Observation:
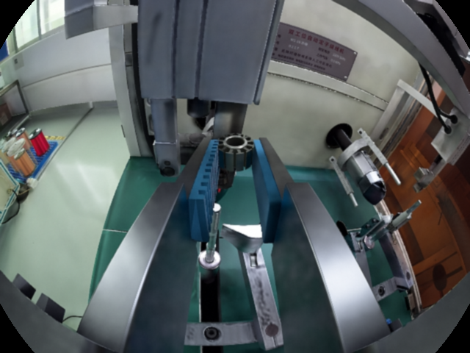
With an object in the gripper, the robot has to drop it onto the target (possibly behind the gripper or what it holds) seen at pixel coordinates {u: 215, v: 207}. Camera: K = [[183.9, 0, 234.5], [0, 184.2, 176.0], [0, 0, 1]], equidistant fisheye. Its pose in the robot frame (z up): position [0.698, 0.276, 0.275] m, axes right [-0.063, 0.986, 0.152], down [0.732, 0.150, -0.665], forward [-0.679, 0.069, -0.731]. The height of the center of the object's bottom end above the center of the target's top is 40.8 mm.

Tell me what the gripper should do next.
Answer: Swing the object's top 9 degrees right and 4 degrees to the near side, pivoting on its leading end. Shift the object 6.1 mm left and 1.5 mm to the near side. Then slide it straight on.
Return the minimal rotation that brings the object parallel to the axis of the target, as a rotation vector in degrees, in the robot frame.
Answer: [-9, 4, 0]
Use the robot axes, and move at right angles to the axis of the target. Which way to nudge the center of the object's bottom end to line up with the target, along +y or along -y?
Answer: -y
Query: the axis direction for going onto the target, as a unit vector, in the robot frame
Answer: [0.00, 0.00, -1.00]
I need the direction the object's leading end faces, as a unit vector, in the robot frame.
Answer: [0.08, 0.15, -0.99]
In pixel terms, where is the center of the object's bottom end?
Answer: (235, 161)
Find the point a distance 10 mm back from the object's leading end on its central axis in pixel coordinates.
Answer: (235, 143)
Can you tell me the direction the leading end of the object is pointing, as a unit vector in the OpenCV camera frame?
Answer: [0.00, 0.73, 0.68]
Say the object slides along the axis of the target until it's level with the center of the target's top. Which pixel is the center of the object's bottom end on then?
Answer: (225, 206)
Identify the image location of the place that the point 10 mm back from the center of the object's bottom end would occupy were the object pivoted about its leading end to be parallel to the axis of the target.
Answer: (238, 145)
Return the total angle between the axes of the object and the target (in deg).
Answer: 10
